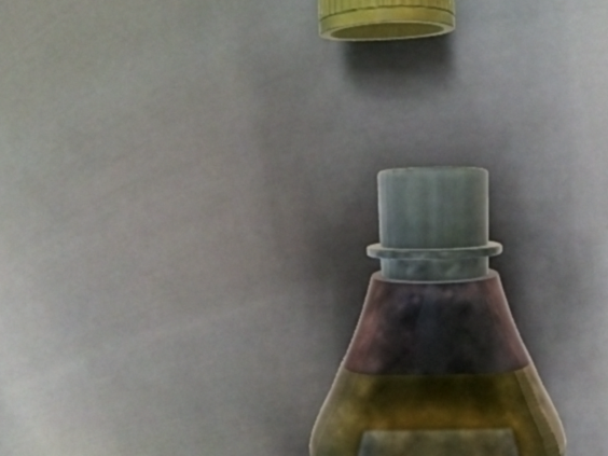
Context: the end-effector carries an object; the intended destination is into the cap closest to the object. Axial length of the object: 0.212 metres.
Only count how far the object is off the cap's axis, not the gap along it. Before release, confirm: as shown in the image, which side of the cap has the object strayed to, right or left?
Right

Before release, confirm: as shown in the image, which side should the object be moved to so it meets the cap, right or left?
Left

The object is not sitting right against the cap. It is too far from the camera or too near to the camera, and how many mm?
Too near to the camera, by 2.9 mm.

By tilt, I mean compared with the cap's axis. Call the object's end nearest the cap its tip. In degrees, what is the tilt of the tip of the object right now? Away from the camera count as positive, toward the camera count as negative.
+10.6°
